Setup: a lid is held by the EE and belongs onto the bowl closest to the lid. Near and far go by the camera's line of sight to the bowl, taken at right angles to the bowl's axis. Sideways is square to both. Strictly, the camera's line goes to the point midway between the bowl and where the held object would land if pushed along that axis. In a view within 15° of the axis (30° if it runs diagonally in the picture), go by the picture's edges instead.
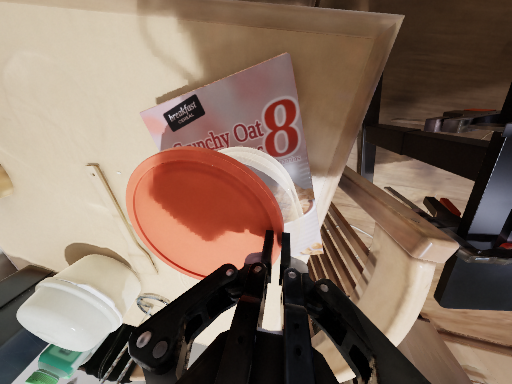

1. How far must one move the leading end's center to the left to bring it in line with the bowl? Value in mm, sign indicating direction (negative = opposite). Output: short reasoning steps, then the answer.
Leading end at [205, 225], bowl at [229, 228]
Gap along the axis ≈ 2.7 mm
Pushed straight on, it lands at [206, 223]
Its miss has a component of 22.1 px to the left
Scale that way ≈ 0.98 px/mm
Offset = 22.1 / 0.98 = 22.6 mm
Answer: -22.6
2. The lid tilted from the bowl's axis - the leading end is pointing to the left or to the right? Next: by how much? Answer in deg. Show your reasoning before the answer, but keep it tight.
Leading end at [205, 225]
10 mm back along its center line: [200, 232]
If it were straight, that would be at [200, 232]
The difference has a component of 0.1 px to the left
At about 1.04 px/mm, that's 0.1 / 1.04 = 0.1 mm
Its rear end leans asin(0.1 / 10) = 1° that way, so its leading end points to the right
Answer: right, 1°
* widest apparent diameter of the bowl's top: 149 px
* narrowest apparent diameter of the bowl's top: 115 px
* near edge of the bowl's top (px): [266, 169]
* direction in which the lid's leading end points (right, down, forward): [0.17, -0.45, 0.88]
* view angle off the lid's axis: 47°
